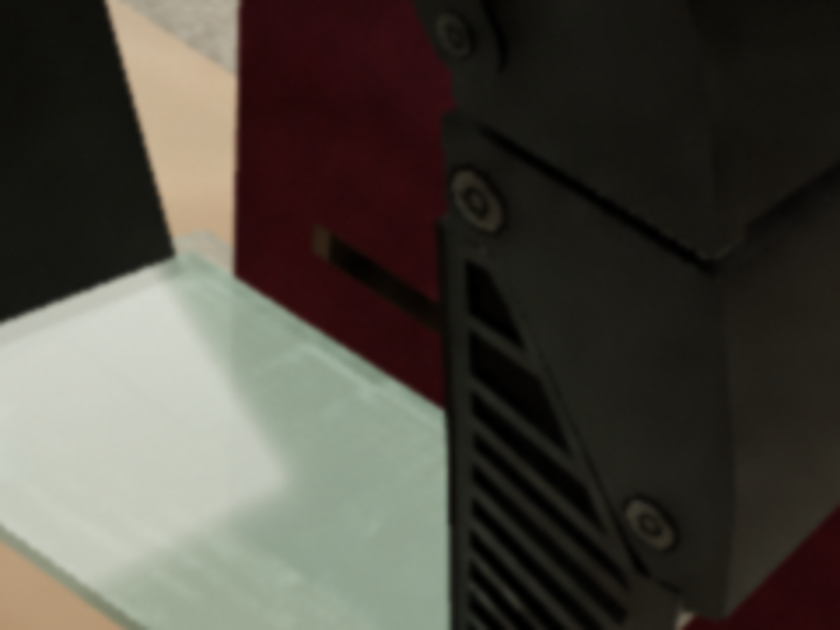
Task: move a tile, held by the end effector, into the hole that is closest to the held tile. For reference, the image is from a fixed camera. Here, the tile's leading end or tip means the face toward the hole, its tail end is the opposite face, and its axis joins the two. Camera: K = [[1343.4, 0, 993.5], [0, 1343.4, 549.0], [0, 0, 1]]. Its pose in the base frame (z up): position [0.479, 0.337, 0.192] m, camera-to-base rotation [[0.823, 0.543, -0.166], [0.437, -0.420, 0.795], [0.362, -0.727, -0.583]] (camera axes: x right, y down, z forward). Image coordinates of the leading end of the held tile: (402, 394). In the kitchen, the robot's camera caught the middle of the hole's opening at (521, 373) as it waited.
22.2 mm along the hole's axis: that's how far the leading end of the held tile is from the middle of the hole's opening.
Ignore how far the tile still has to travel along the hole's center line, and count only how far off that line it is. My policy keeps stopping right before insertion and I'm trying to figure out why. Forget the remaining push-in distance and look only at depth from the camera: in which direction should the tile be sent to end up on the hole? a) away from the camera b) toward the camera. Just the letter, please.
a

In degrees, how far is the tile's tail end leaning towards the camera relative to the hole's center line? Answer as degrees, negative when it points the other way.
-3.6

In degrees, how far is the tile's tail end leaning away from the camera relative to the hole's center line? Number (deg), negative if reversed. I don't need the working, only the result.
3.6

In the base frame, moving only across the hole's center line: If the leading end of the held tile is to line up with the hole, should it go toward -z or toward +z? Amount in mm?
-z, 5.6 mm

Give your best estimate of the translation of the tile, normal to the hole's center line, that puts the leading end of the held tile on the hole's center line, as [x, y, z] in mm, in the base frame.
[-0.2, 0.0, -5.6]

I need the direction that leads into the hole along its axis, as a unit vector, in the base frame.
[0.00, 1.00, 0.00]

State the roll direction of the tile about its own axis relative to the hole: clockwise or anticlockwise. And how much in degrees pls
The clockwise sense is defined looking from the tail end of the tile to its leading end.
anticlockwise, 0.8 degrees

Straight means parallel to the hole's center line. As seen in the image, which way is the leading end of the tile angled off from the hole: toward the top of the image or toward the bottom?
top

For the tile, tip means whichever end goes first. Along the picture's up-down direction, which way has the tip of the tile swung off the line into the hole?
Upward
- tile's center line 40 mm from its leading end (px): (102, 554)
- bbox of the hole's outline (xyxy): [328, 233, 730, 522]
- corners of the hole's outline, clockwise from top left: (330, 233), (730, 495), (722, 522), (328, 261)
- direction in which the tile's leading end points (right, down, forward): [0.46, -0.50, 0.74]
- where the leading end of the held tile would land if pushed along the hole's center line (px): (528, 341)
